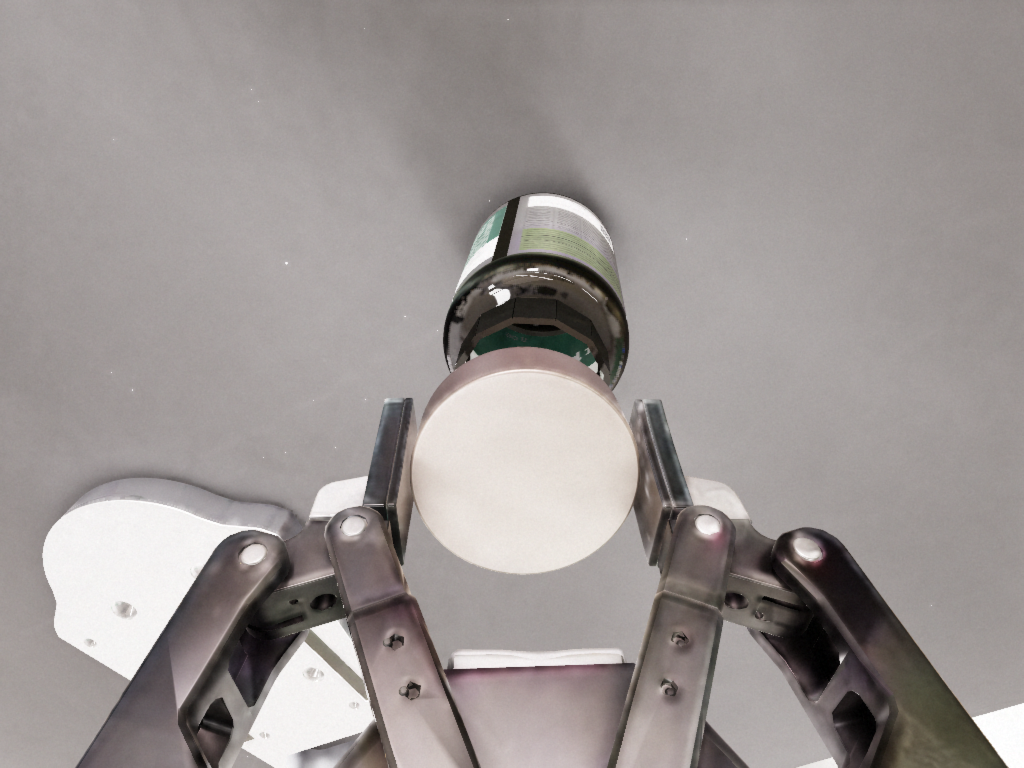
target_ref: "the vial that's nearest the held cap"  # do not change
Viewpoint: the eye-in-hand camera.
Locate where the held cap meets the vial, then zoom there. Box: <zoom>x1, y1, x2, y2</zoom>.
<zoom>380, 220, 710, 550</zoom>
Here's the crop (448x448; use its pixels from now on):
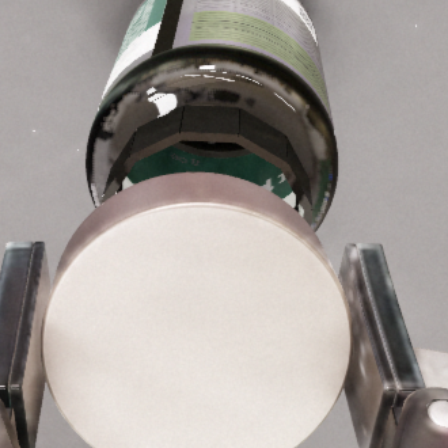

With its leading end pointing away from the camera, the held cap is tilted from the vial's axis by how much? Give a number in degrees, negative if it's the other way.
10

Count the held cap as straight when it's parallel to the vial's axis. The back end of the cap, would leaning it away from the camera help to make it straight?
Yes

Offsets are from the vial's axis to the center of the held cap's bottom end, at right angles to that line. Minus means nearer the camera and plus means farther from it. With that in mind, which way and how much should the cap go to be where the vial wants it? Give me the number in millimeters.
+1.8 mm

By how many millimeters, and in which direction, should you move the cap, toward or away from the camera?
1.8 mm away from the camera

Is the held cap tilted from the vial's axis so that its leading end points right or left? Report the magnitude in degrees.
4° left
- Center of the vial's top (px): (205, 228)
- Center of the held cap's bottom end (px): (193, 306)
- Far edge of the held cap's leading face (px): (184, 427)
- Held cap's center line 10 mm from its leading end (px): (195, 330)
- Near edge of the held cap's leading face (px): (204, 171)
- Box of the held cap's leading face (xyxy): [52, 171, 334, 427]
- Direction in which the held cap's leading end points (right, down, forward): [-0.02, -0.35, 0.94]
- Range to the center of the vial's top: 20.3 cm
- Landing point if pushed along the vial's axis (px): (202, 220)
